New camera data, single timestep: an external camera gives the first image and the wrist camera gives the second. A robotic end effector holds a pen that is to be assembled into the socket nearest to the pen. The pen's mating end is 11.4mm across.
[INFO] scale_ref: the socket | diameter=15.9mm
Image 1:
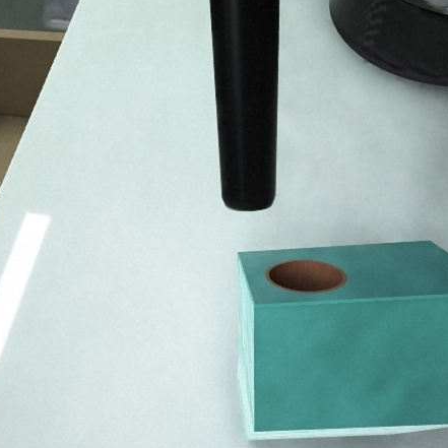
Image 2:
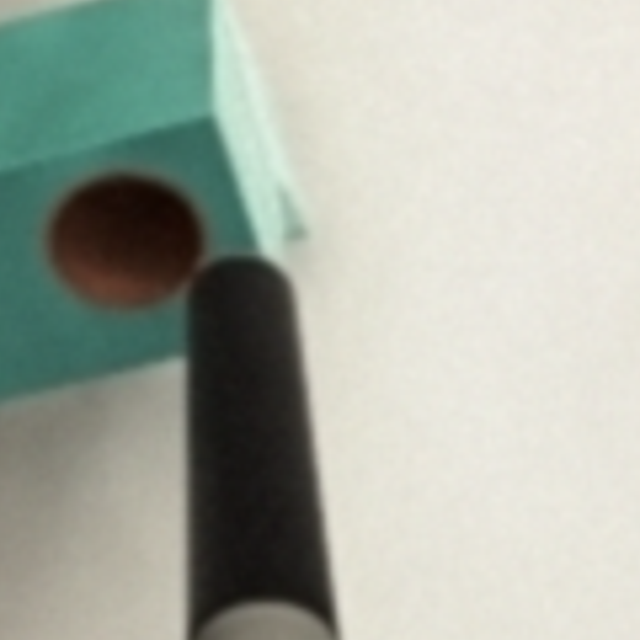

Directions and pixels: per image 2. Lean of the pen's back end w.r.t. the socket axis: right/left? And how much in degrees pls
1° right
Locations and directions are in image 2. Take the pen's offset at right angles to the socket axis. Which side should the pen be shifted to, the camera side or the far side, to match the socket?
The far side, 6 mm.
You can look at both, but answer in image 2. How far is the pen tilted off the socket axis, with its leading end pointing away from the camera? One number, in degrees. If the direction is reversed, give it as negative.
-1
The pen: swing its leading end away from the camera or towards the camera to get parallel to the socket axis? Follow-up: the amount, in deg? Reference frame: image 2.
1° away
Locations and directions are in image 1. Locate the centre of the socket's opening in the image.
(305, 275)
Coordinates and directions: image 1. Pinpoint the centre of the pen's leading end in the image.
(248, 209)
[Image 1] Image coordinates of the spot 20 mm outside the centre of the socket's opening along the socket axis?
(308, 187)
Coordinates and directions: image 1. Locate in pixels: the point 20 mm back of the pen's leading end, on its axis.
(246, 109)
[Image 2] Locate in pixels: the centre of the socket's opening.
(126, 241)
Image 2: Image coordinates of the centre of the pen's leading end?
(240, 285)
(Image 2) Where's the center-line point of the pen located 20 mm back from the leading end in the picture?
(248, 411)
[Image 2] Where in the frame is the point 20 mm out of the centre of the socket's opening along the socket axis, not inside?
(123, 352)
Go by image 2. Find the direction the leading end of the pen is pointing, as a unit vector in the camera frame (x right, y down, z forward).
[-0.04, -0.62, 0.79]
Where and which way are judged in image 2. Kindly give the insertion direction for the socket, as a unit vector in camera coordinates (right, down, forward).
[-0.02, -0.61, 0.80]
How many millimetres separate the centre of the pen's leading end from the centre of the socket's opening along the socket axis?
17 mm
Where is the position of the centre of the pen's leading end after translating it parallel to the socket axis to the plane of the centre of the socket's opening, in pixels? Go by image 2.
(236, 195)
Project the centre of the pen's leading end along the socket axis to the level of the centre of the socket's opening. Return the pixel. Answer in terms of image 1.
(249, 282)
